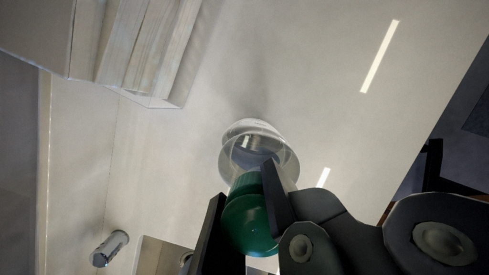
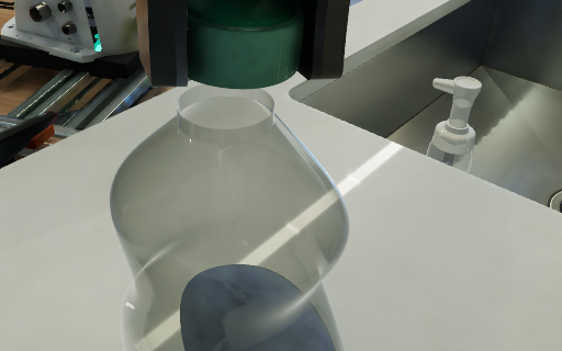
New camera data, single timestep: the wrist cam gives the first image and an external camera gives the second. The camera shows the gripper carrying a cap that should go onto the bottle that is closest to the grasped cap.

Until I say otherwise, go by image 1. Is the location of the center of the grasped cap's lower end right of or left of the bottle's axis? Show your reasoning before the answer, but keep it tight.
Leading end at (257, 197), bottle at (260, 183)
Gap along the axis ≈ 17.4 mm
Pushed straight on, it lands at (256, 181)
Its miss has a component of 3.9 px left
Scale that way ≈ 1.57 px/mm
Offset = 3.9 / 1.57 = 2.5 mm
Answer: left
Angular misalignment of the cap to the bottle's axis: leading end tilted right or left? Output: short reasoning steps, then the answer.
Leading end at (257, 197)
20 mm back along its center line: (255, 227)
If it were straight, that would be at (259, 226)
The difference has a component of 3.9 px left
At about 2.54 px/mm, that's 3.9 / 2.54 = 1.5 mm
Its back end leans asin(1.5 / 20) = 4° that way, so its leading end points right
Answer: right
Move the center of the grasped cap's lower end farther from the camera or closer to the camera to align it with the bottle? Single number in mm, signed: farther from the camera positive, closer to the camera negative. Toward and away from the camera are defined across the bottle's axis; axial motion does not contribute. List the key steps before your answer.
Image 1: leading end at (257, 197), bottle at (260, 183)
Image 2: leading end at (232, 57), bottle at (226, 119)
Let g be the gap along the axis, d the offset away from image 1's camera, and s the offset to the right in image 1
s ≈ -2.5 mm
In image 1 it looks 6.7 mm out along the axis: 0.48 g + 0.88 d + 0.02 s = 6.7
In image 2 it looks 13.7 mm out along the axis: 0.86 g + 0.48 d + 0.18 s = 13.7
Solving: g = 17.5 mm, d = -1.9 mm
Answer: +1.9
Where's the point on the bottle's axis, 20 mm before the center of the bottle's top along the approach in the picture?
(262, 202)
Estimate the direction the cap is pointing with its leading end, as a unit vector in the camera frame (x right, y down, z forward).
[0.12, -0.22, 0.97]
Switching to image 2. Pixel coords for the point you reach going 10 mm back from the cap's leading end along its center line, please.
(235, 14)
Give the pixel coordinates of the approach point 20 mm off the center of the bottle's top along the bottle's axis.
(224, 41)
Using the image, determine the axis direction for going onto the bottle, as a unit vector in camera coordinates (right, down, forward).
[-0.04, 0.81, 0.59]
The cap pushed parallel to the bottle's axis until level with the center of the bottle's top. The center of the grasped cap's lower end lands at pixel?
(233, 124)
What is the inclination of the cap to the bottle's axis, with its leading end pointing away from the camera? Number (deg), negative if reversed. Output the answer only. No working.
+1
